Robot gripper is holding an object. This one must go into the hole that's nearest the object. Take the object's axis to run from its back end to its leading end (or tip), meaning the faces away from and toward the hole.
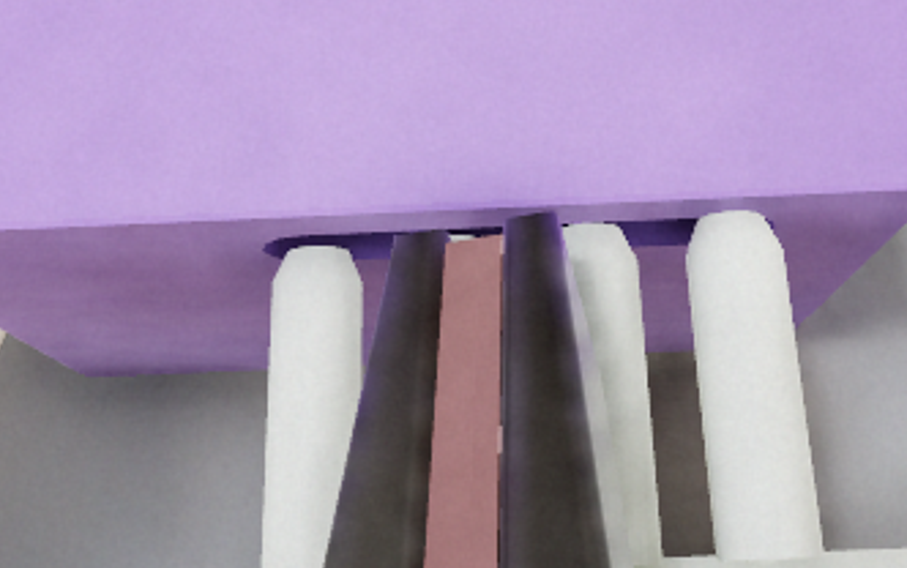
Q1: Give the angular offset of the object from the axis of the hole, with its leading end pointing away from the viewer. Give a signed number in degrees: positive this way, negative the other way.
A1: 0
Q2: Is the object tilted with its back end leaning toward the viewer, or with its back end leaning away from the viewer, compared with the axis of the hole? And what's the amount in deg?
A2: 0°
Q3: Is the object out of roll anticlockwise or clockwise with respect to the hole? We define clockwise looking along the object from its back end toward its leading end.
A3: Anticlockwise
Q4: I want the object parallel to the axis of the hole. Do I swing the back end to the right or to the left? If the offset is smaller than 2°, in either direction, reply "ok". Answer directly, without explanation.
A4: ok
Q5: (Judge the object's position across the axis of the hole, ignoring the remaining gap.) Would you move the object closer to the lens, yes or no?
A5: No
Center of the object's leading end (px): (518, 237)
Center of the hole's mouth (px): (519, 239)
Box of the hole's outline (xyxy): [262, 217, 775, 260]
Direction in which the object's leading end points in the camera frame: [-0.03, -0.89, 0.45]
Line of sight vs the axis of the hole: 76°
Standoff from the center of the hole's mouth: 1 mm
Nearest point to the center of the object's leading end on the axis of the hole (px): (519, 246)
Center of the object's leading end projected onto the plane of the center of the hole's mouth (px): (518, 229)
